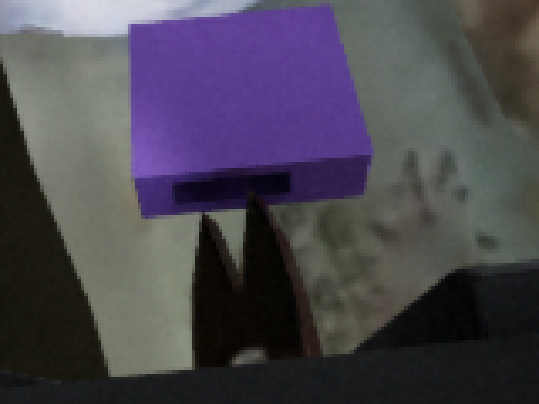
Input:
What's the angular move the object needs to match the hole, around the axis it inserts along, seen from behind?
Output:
30 degrees clockwise
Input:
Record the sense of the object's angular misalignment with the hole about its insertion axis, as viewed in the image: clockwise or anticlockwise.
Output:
anticlockwise
